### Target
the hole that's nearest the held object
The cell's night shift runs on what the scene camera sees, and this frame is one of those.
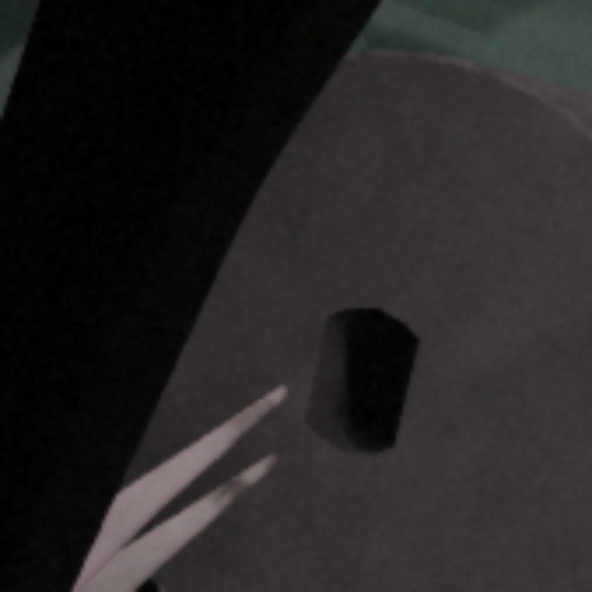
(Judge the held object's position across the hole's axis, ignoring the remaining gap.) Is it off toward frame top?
No
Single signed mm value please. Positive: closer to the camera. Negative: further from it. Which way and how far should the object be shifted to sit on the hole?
6.1
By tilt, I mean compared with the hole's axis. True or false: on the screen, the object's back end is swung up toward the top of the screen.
False
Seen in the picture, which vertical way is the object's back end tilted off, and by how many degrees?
Down, 14°
